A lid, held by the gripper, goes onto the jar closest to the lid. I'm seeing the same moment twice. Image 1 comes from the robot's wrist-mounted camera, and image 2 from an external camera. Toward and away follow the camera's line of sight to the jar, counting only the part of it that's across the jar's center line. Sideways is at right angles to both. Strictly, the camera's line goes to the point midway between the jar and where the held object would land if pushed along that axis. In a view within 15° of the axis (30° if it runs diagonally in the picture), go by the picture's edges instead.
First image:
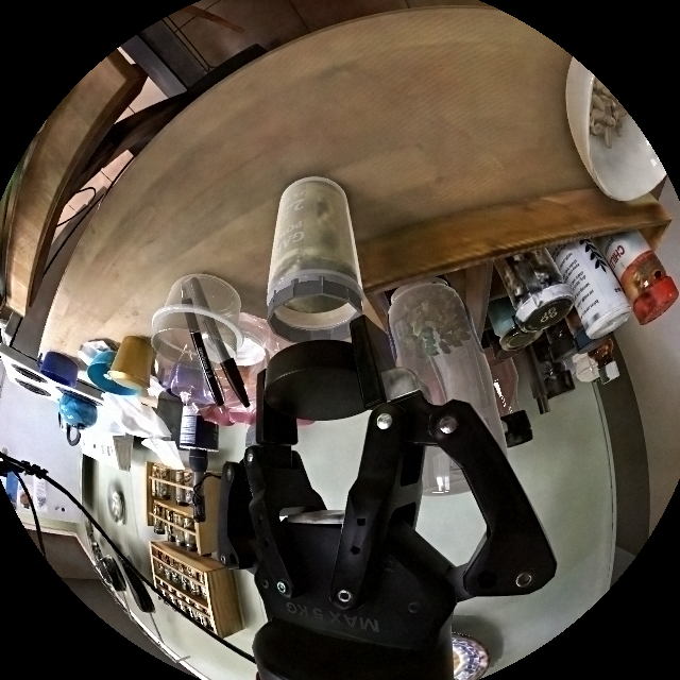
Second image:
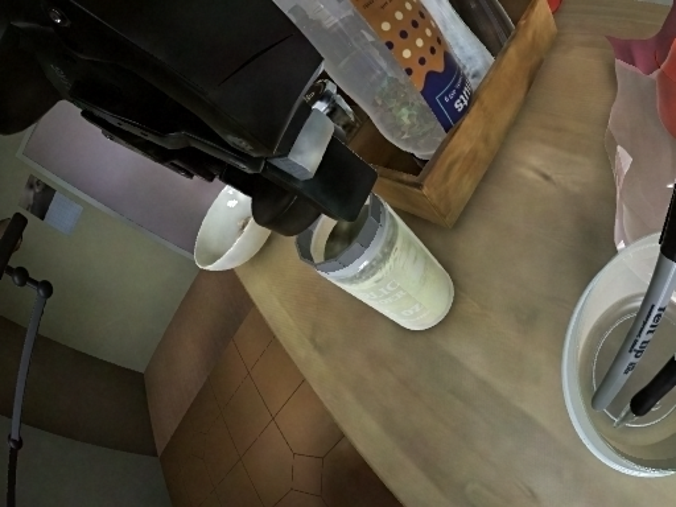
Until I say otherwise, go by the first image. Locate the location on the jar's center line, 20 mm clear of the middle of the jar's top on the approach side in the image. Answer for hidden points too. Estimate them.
(317, 362)

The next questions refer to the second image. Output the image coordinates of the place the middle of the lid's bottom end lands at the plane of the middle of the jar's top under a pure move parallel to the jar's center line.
(341, 207)

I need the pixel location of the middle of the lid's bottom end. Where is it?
(307, 179)

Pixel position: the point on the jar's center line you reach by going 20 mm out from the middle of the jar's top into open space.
(300, 196)

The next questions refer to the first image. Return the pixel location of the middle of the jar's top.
(315, 323)

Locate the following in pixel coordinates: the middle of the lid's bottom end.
(322, 374)

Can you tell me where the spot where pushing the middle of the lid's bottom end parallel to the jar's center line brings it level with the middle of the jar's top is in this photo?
(320, 331)

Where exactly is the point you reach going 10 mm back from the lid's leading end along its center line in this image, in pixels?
(323, 393)

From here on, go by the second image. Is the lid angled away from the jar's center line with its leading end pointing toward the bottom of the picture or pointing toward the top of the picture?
Up

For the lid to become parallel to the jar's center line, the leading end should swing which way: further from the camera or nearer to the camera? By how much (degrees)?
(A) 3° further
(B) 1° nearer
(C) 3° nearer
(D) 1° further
A

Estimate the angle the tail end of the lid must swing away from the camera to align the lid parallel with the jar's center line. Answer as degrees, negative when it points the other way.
-3

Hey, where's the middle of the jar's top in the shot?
(330, 219)

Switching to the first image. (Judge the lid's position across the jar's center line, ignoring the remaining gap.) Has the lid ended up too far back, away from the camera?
Yes

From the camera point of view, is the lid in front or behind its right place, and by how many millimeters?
Behind, 7.2 mm
